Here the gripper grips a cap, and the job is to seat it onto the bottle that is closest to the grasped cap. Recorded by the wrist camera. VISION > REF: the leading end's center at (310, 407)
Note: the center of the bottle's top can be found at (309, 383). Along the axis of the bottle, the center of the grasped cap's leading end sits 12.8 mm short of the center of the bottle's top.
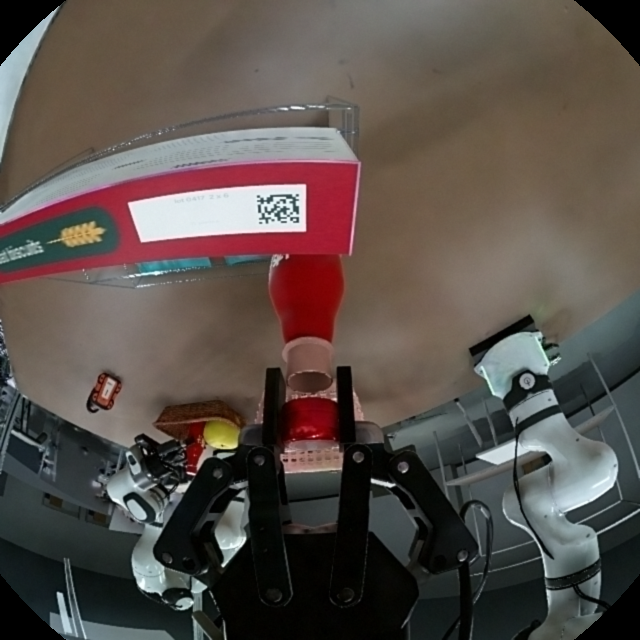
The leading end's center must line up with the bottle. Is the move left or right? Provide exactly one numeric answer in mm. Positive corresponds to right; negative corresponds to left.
-0.1

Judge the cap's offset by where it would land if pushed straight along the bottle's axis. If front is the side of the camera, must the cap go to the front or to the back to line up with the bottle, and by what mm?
To the front, 2.2 mm.

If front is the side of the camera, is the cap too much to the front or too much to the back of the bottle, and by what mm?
Too much to the back, 2.2 mm.

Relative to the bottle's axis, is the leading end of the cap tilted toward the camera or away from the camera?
Toward

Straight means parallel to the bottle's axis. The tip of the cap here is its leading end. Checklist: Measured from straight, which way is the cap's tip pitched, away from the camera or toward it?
The tip is pitched 4° toward the camera.

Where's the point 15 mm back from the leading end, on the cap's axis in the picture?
(311, 437)

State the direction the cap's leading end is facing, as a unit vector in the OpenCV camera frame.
[-0.05, -0.78, 0.62]

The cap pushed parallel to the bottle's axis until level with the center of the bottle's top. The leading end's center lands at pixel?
(309, 385)
